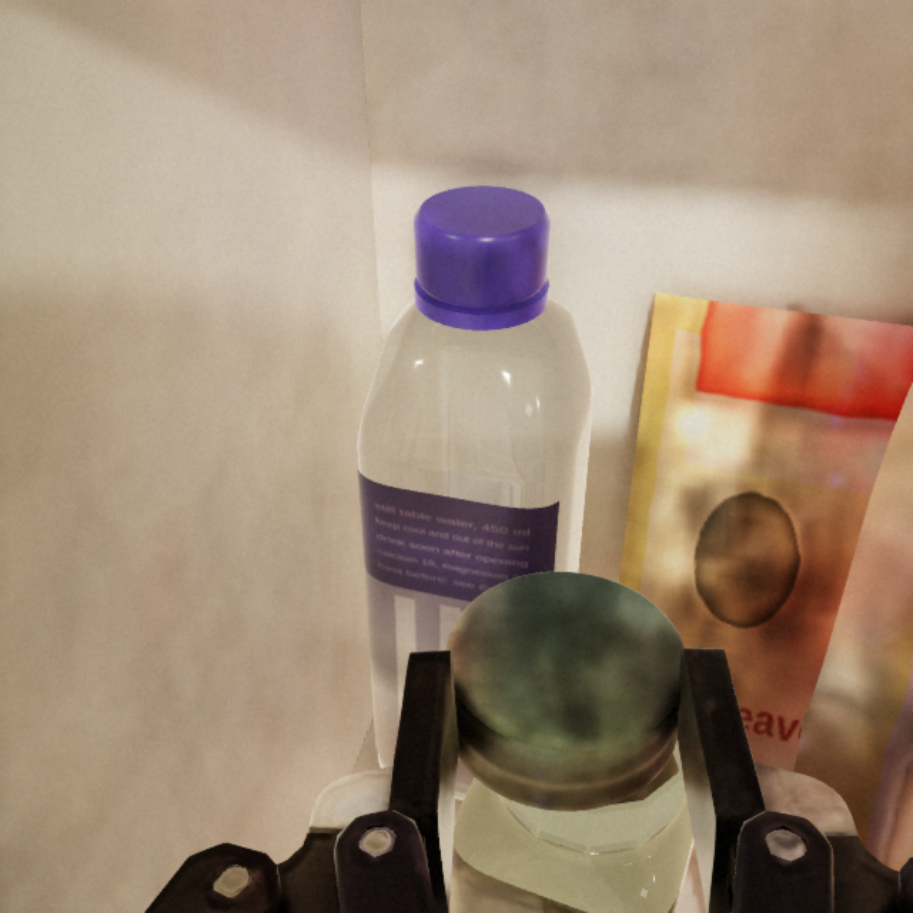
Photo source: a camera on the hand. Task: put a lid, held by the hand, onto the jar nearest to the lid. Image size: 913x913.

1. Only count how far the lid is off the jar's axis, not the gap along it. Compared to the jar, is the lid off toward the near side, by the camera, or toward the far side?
Toward the near side, 2.5 mm.
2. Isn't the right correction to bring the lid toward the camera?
No
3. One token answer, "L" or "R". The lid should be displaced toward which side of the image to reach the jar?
R
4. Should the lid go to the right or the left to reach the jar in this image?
The right
